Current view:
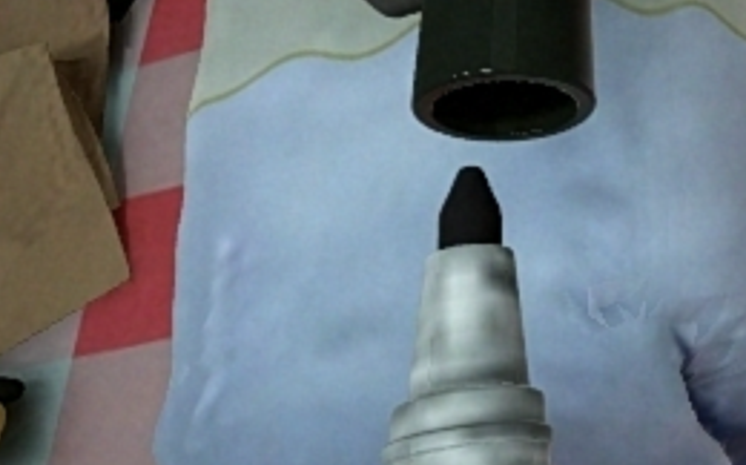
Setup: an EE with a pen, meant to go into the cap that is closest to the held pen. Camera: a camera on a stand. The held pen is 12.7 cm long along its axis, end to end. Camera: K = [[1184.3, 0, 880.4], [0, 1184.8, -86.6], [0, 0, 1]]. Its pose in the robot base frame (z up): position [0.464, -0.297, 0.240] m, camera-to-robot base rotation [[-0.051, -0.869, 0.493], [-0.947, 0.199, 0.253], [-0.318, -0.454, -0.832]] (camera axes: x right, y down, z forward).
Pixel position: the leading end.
x=470, y=168

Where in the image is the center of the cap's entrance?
x=505, y=109

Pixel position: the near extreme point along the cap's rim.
x=507, y=81

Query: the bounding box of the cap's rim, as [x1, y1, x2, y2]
[432, 81, 576, 135]

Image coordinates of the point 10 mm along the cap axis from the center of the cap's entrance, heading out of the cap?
x=502, y=216

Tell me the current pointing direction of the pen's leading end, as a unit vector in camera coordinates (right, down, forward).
[-0.16, -0.86, 0.48]

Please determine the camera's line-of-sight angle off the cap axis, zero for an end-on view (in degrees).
67

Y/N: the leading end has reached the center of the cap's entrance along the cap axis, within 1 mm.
No

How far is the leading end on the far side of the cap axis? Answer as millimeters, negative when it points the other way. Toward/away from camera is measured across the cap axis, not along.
-3.7

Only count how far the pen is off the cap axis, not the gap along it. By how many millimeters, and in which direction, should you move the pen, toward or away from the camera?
3.7 mm away from the camera

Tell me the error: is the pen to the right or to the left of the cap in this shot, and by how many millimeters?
To the left, 2.8 millimeters

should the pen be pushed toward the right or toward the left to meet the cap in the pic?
toward the right

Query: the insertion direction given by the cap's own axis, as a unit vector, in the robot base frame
[1.00, 0.09, 0.00]

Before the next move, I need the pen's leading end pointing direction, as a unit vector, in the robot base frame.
[0.99, 0.10, 0.04]

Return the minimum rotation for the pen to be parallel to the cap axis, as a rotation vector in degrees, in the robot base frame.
[0, 2, -1]
